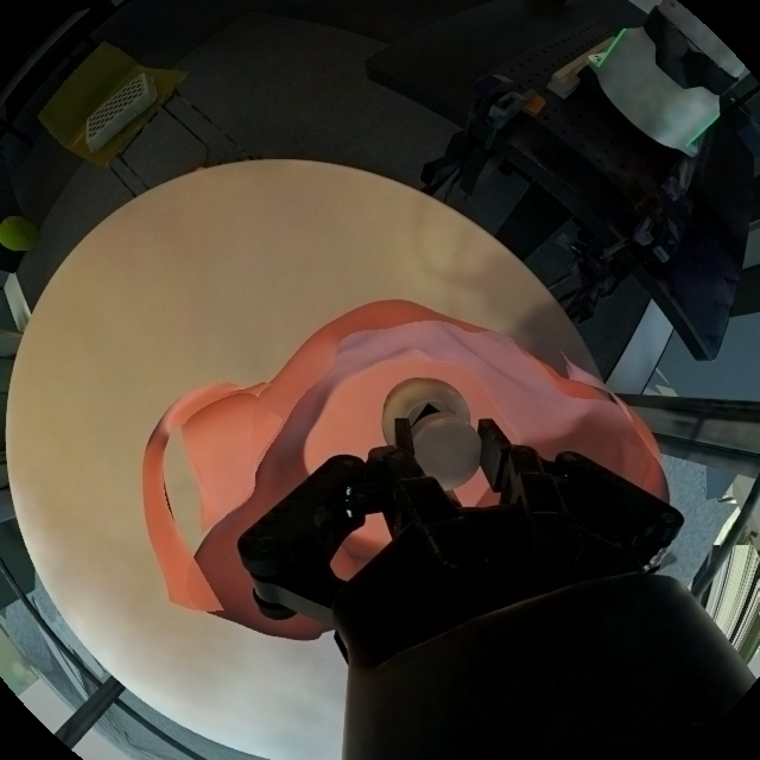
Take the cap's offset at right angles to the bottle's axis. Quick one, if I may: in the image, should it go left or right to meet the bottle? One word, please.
left

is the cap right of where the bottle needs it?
yes

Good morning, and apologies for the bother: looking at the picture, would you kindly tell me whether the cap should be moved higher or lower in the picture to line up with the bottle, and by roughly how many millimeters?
Higher, by 9 mm

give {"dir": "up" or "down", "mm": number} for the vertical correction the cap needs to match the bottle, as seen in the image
{"dir": "up", "mm": 9}

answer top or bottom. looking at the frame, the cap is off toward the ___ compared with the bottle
bottom

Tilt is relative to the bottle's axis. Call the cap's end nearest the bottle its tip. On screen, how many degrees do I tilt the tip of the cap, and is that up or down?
9°, down

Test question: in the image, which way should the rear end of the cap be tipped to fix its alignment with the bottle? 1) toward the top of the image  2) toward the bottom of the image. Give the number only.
1

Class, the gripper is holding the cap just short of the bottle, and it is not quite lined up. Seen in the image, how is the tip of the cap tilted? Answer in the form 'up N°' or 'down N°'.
up 9°

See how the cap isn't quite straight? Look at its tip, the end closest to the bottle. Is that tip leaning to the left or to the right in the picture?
Left

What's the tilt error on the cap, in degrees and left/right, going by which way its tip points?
5° left

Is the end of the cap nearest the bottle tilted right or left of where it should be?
left
